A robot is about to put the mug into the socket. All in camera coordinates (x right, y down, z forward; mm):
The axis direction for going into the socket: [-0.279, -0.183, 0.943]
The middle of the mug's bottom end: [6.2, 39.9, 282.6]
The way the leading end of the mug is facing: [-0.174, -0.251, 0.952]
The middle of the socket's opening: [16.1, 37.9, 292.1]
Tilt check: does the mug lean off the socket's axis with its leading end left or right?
Right

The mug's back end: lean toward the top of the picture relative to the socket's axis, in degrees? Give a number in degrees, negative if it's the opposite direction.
-4

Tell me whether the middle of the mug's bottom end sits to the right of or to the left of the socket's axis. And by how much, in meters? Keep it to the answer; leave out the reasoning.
Left, 0.0122 m
